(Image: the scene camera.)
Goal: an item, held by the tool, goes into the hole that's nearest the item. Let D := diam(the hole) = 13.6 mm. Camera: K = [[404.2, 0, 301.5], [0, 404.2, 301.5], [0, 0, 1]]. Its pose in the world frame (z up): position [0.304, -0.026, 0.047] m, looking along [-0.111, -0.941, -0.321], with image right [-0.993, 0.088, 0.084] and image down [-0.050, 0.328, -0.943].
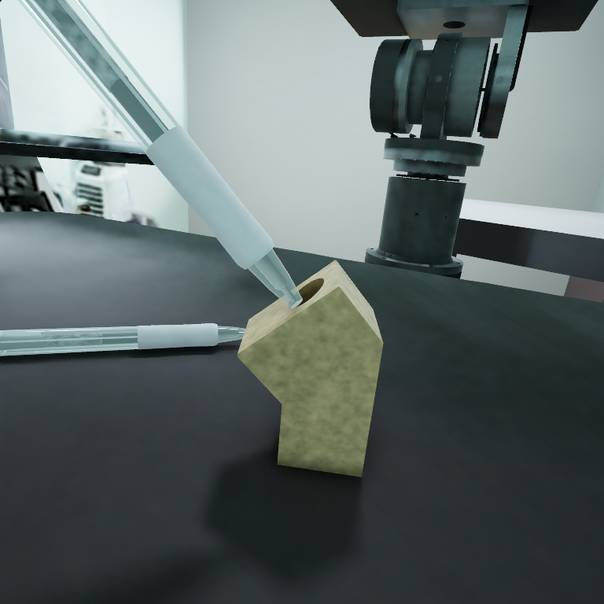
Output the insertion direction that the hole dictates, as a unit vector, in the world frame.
[-0.67, 0.00, -0.74]
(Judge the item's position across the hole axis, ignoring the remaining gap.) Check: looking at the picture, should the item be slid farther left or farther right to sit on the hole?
Farther right
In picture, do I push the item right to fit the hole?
Yes
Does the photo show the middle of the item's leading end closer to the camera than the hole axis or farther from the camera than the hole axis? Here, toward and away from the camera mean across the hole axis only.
Closer
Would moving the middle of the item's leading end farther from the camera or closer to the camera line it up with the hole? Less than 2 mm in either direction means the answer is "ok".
Farther
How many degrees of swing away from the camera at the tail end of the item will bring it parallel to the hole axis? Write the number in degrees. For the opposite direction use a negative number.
-4
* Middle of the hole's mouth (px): (305, 293)
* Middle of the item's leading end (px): (296, 303)
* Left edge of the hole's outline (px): (288, 307)
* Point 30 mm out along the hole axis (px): (241, 213)
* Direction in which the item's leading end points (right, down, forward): [0.61, 0.75, 0.25]
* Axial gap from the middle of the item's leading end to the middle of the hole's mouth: 1 mm
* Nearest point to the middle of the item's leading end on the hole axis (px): (303, 290)
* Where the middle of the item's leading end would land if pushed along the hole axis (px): (298, 306)
